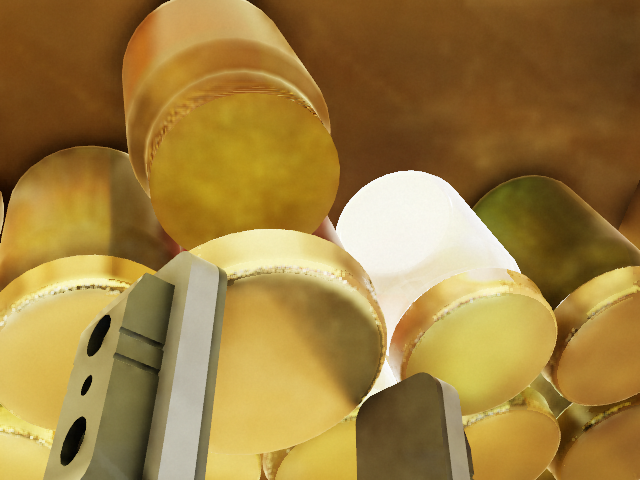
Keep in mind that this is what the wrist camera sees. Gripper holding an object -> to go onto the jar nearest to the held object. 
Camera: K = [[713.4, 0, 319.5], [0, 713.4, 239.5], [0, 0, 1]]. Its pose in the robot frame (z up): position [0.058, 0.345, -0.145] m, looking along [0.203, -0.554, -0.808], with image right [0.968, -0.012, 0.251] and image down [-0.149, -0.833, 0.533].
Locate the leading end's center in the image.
(257, 333)
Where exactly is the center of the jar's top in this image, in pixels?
(247, 184)
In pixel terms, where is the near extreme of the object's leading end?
(223, 233)
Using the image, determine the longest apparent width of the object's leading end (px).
255
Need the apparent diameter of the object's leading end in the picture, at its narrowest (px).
190
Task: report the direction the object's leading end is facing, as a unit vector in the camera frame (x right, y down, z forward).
[-0.24, -0.54, 0.81]
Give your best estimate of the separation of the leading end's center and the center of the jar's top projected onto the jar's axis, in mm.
30
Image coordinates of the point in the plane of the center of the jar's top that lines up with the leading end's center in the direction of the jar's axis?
(233, 251)
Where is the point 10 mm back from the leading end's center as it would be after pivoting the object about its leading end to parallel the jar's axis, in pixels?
(266, 367)
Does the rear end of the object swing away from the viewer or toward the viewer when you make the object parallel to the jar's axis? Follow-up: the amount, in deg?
0°
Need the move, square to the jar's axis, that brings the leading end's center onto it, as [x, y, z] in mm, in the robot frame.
[4.5, 17.5, 0.0]
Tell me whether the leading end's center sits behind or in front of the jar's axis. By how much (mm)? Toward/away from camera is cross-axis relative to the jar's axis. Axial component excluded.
16 mm behind
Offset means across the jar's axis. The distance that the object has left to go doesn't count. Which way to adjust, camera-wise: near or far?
Near.
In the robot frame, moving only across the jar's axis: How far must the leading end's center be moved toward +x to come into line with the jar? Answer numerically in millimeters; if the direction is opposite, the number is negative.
4
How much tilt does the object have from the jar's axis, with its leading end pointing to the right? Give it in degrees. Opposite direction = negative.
1
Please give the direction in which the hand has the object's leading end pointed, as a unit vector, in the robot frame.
[0.02, 0.01, -1.00]
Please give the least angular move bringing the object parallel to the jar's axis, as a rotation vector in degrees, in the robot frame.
[-1, 1, 0]
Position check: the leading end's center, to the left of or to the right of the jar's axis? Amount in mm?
8 mm left
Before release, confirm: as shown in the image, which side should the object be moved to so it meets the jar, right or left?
Right
